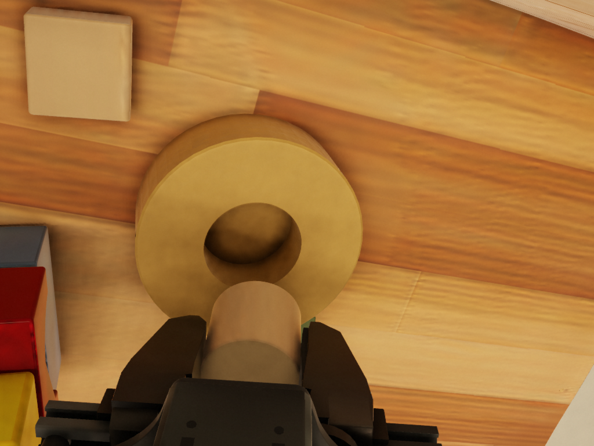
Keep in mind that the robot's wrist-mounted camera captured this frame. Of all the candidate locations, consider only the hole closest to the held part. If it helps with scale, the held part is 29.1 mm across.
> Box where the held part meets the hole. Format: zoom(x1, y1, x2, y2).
zoom(140, 186, 400, 446)
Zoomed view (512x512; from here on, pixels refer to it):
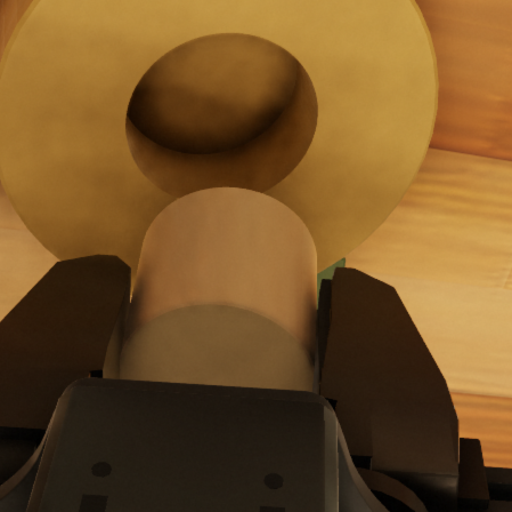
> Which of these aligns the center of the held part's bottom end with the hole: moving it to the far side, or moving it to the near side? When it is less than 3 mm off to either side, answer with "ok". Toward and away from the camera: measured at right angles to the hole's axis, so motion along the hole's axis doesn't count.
near side
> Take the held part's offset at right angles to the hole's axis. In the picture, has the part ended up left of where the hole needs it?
Yes
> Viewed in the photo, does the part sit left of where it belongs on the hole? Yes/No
Yes
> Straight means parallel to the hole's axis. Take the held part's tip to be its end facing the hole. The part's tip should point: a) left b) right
a
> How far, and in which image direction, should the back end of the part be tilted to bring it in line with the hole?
13° to the right
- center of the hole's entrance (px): [223, 121]
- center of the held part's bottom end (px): [229, 257]
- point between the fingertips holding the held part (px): [225, 310]
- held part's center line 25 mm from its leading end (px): [218, 361]
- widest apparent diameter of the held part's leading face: 175 px
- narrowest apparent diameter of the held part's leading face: 139 px
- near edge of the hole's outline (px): [198, 37]
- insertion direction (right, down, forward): [-0.22, -0.44, 0.87]
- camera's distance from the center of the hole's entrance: 21.4 cm
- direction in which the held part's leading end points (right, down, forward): [0.01, -0.49, 0.87]
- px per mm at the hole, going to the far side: 5.0
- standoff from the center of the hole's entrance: 16 mm
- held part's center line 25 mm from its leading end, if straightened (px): [256, 354]
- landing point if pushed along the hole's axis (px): [215, 205]
